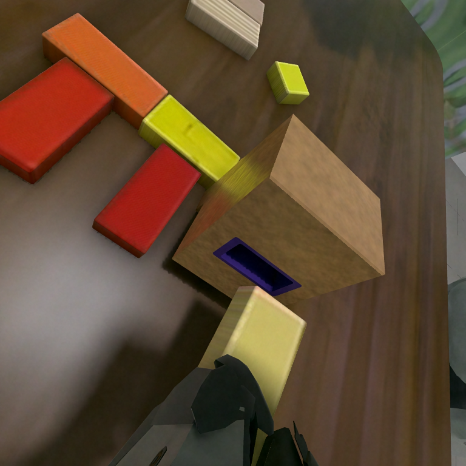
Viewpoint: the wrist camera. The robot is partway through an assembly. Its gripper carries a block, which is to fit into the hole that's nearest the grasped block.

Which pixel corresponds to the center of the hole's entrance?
(256, 269)

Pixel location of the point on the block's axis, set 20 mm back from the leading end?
(253, 349)

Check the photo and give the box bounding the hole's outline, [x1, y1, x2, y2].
[220, 243, 294, 292]

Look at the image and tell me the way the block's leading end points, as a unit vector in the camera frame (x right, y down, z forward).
[0.45, -0.78, 0.43]

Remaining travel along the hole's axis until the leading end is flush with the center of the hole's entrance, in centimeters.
1.00 cm

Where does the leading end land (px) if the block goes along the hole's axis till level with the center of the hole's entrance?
(277, 284)

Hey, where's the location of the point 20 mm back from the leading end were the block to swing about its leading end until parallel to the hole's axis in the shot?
(262, 350)

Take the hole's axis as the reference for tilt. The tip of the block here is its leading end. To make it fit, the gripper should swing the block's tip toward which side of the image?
Left

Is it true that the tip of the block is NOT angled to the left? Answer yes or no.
yes

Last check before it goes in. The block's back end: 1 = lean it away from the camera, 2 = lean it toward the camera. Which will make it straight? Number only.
2

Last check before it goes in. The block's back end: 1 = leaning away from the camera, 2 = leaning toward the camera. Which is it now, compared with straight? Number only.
1

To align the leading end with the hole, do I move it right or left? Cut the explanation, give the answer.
left

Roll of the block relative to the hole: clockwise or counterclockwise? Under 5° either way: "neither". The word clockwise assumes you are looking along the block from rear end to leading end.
neither

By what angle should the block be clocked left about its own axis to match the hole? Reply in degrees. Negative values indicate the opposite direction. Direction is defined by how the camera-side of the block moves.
1

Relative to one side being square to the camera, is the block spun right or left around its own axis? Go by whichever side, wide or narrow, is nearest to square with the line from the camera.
right

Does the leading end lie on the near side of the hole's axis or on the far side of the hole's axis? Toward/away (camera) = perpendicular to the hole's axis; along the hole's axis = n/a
far side

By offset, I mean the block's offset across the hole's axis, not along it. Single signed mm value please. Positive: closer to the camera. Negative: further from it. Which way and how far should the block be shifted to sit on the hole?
6.5

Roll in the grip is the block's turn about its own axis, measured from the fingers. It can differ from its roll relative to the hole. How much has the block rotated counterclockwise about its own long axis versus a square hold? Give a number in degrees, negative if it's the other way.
0
